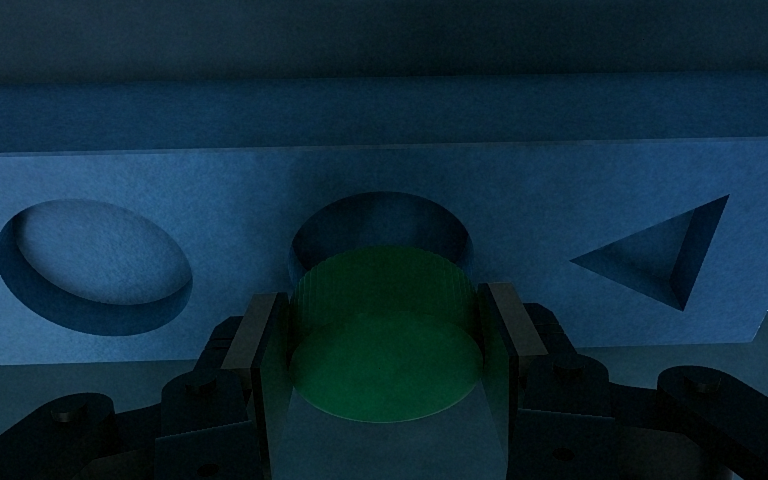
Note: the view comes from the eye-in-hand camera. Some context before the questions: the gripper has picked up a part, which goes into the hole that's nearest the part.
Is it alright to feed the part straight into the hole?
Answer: No. Swing the part's rear end 4° to the near side, pivoting on its leading end. Move the part 4.3 mm to the near side. Then slide it straight in.
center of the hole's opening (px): (381, 265)
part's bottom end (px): (383, 310)
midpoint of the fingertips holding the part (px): (384, 338)
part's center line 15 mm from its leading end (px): (386, 366)
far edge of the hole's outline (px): (385, 328)
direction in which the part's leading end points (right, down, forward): [-0.04, -0.71, 0.70]
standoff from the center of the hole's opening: 10.0 mm
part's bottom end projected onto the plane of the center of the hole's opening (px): (382, 279)
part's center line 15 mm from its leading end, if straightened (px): (386, 362)
